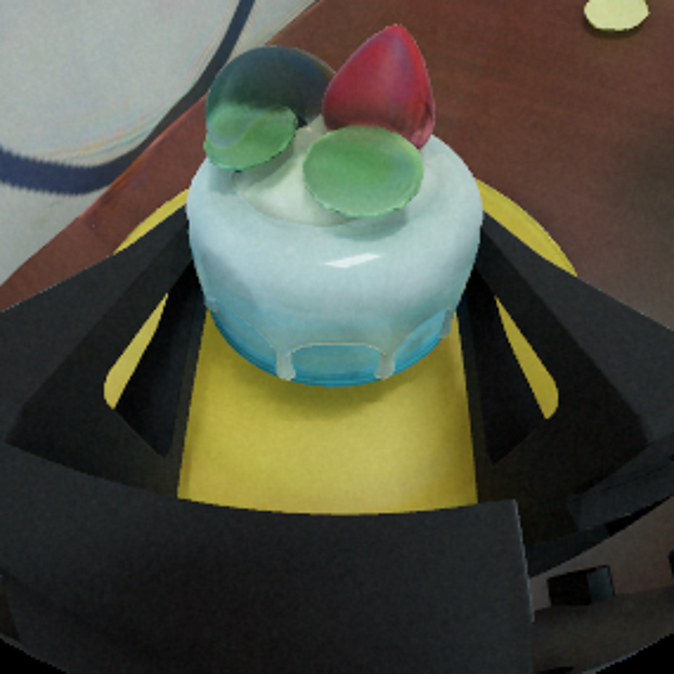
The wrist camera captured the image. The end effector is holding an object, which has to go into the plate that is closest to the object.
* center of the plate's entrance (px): (326, 348)
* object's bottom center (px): (332, 278)
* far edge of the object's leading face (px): (315, 201)
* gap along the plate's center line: 8 mm
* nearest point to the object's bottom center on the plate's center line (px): (323, 337)
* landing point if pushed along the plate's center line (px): (334, 292)
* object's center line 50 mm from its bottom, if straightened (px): (314, 147)
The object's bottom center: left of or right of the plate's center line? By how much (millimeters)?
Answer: right, 5 mm
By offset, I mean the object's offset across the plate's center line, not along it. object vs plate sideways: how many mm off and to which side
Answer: 5 mm, right
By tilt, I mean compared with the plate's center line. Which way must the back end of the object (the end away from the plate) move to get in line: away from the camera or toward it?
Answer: Toward it
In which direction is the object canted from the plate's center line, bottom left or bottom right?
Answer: left
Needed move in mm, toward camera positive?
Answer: 16 mm
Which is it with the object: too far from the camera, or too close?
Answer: Too far from the camera, 16 mm.
